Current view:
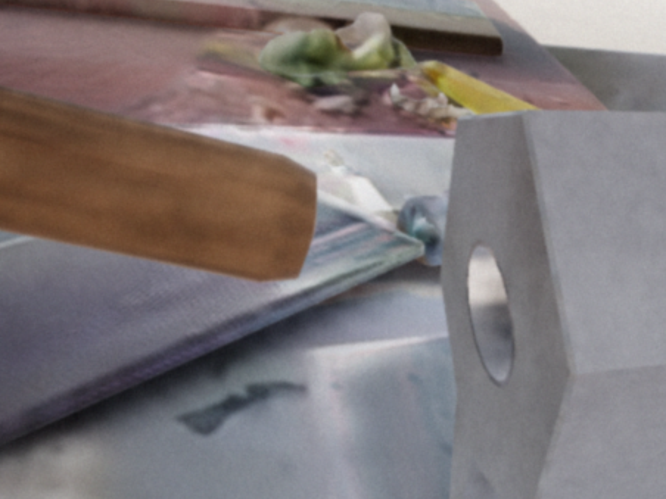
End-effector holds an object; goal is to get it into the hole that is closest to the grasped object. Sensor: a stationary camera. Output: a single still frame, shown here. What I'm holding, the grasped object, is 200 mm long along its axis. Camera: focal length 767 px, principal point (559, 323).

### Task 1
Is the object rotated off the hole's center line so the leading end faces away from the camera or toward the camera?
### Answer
Away

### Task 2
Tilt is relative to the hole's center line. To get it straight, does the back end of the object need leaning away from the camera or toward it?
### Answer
Away from the camera

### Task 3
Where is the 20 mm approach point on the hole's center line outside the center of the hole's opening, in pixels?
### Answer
(349, 323)

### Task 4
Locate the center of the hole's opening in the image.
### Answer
(488, 312)

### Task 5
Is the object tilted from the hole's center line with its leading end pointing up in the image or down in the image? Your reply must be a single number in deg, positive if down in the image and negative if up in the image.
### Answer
15

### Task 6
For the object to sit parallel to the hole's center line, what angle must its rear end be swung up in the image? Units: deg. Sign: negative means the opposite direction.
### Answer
-15

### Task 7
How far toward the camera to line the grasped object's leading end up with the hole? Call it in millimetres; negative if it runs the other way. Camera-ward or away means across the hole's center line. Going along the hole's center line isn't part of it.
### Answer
-0.2

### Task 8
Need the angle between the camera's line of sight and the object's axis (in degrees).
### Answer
84 degrees

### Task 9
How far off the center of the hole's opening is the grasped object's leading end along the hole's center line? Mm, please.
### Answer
23.7 mm

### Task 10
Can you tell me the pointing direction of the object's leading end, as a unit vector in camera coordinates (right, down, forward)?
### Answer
[0.89, 0.18, 0.41]

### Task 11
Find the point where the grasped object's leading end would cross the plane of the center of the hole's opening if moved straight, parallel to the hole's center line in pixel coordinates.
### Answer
(482, 220)

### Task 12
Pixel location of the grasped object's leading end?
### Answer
(313, 226)

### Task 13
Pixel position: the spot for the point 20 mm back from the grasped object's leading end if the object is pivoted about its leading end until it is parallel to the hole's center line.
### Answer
(148, 232)
